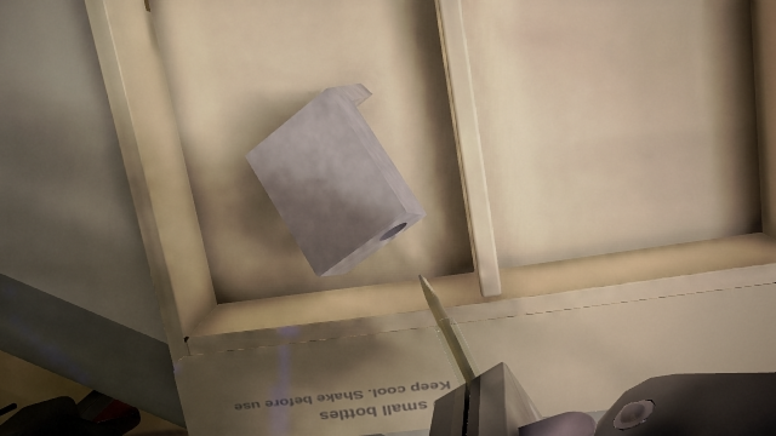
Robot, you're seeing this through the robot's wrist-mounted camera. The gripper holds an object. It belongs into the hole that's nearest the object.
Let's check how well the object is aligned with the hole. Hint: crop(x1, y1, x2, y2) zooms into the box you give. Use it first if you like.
crop(290, 186, 540, 436)
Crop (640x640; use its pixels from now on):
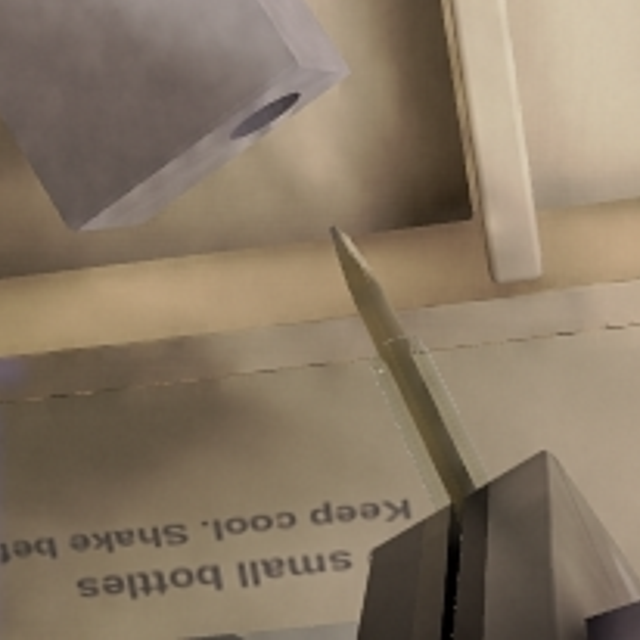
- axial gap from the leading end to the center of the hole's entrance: 12.0 mm
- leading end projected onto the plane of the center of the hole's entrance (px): (265, 116)
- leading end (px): (338, 231)
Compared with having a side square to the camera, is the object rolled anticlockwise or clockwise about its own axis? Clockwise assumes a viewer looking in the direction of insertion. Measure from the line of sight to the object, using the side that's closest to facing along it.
anticlockwise
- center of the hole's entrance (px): (265, 116)
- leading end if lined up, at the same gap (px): (338, 231)
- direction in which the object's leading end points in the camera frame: [-0.33, -0.70, 0.64]
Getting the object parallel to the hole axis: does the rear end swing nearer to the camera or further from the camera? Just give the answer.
further
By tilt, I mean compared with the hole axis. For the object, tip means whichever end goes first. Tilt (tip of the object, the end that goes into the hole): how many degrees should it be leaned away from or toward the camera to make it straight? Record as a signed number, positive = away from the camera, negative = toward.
-27°
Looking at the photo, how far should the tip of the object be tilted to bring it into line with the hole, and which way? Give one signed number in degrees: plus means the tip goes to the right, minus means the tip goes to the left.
-6°
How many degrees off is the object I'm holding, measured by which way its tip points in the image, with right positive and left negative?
6°
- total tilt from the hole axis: 27°
